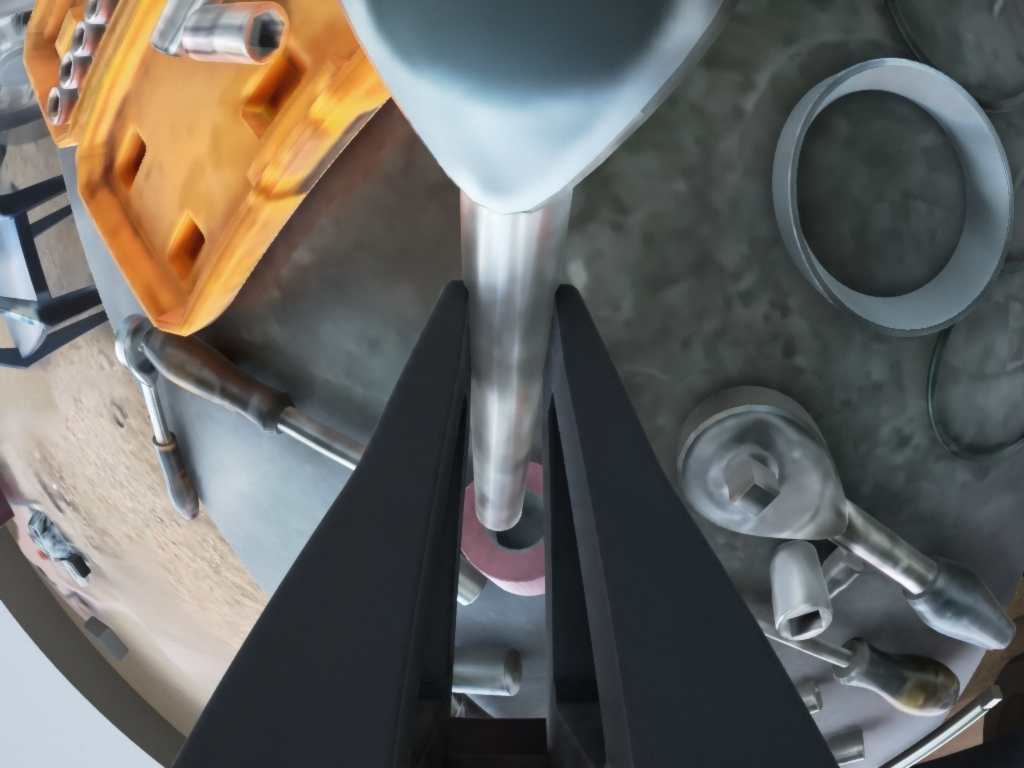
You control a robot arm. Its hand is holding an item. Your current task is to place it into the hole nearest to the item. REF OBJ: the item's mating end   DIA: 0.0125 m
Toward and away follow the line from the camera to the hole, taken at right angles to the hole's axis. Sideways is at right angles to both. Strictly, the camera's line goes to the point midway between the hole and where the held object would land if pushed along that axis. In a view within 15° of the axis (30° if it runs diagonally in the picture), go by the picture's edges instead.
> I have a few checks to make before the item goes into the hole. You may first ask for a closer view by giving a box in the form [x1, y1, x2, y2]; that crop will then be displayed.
[430, 420, 590, 580]
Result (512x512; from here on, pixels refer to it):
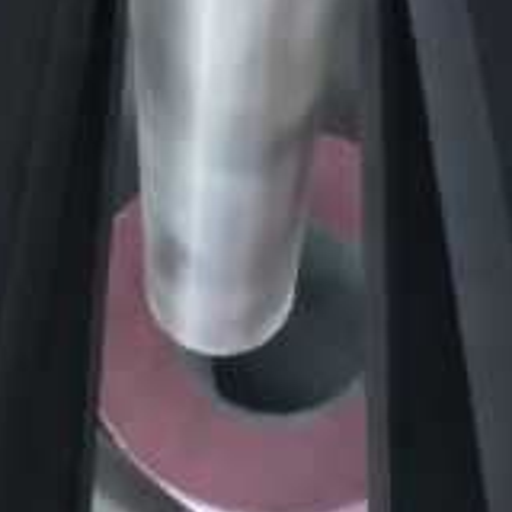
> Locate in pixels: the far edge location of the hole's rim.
(236, 234)
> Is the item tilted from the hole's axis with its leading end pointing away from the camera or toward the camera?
toward
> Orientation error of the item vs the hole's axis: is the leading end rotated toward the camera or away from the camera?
toward
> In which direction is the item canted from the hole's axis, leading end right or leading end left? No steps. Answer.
left
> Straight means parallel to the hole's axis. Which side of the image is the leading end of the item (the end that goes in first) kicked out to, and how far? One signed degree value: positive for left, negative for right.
12°
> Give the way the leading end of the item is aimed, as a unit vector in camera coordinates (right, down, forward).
[-0.05, 0.62, 0.79]
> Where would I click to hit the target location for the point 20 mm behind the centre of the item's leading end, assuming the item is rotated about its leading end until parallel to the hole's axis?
(179, 222)
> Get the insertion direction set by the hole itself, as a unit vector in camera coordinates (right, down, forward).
[0.12, 0.51, 0.85]
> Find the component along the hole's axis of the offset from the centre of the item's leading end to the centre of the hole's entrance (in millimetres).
8.5
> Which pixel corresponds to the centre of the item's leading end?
(219, 293)
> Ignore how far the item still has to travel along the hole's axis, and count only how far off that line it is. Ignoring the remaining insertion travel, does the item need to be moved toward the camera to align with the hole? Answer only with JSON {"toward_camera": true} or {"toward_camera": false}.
{"toward_camera": true}
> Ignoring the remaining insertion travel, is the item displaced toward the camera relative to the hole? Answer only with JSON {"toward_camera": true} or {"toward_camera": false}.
{"toward_camera": false}
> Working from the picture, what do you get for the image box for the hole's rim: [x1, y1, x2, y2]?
[182, 225, 378, 413]
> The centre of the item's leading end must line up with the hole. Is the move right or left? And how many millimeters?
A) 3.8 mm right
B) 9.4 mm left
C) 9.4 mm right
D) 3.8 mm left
A
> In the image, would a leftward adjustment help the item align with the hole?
No
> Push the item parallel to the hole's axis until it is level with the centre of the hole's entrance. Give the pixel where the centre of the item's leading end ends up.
(233, 318)
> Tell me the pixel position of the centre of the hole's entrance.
(279, 318)
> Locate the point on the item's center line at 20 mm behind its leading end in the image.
(225, 190)
